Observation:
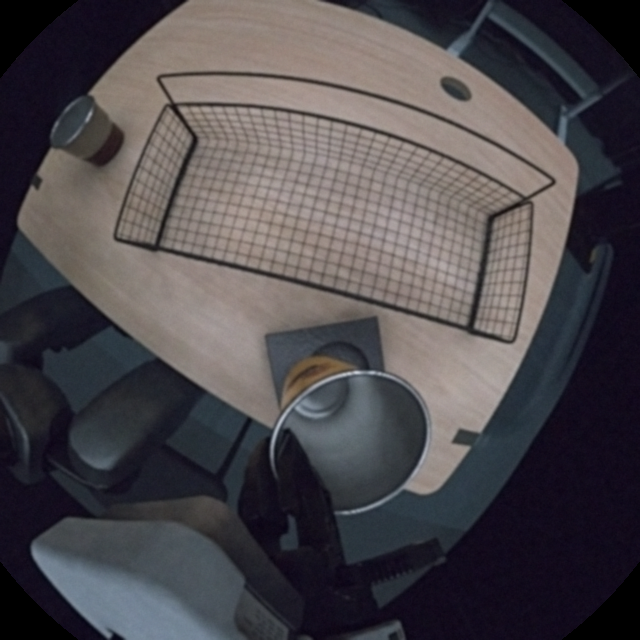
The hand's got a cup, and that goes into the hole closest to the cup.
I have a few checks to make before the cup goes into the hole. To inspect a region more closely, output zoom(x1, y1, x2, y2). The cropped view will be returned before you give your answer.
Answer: zoom(200, 320, 410, 530)
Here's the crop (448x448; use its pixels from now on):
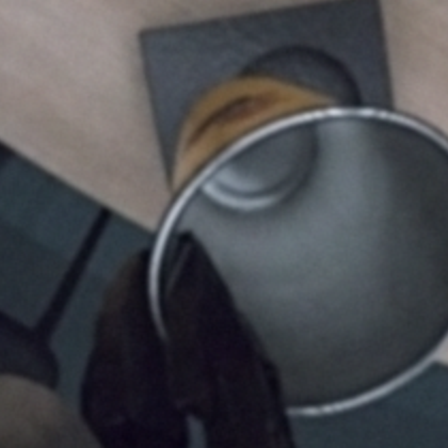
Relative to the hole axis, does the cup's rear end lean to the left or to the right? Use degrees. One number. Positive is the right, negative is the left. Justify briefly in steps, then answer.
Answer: Leading end at (252, 148)
50 mm back along its center line: (278, 190)
If it were straight, that would be at (256, 194)
The difference has a component of 22.2 px to the right
At about 3.07 px/mm, that's 22.2 / 3.07 = 7.2 mm
Its rear end leans asin(7.2 / 50) = 8° that way, so its leading end points to the left
Final answer: 8
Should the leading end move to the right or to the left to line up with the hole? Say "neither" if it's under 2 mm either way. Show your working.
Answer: Leading end at (252, 148), hole at (294, 113)
Gap along the axis ≈ 24.9 mm
Pushed straight in, it lands at (250, 131)
Its miss has a component of 46.2 px to the left
Scale that way ≈ 2.24 px/mm
Offset = 46.2 / 2.24 = 20.6 mm
Final answer: right
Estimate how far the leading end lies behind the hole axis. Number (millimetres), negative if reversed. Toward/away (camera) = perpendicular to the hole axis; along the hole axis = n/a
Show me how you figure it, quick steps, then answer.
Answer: Leading end at (252, 148), hole at (294, 113)
Gap along the axis ≈ 24.9 mm
Pushed straight in, it lands at (250, 131)
Its miss has a component of 7.9 px away from the viewer
Scale that way ≈ 2.14 px/mm
Offset = 7.9 / 2.14 = 3.7 mm
Final answer: 3.7
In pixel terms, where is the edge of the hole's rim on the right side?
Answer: (361, 98)
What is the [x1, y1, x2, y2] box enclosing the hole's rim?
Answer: [225, 45, 361, 177]
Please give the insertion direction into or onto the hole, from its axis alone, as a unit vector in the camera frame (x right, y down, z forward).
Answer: [-0.03, -0.06, 1.00]
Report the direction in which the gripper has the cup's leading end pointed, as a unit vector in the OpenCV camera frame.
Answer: [-0.17, -0.04, 0.98]
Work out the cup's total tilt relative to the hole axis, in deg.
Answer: 8 degrees
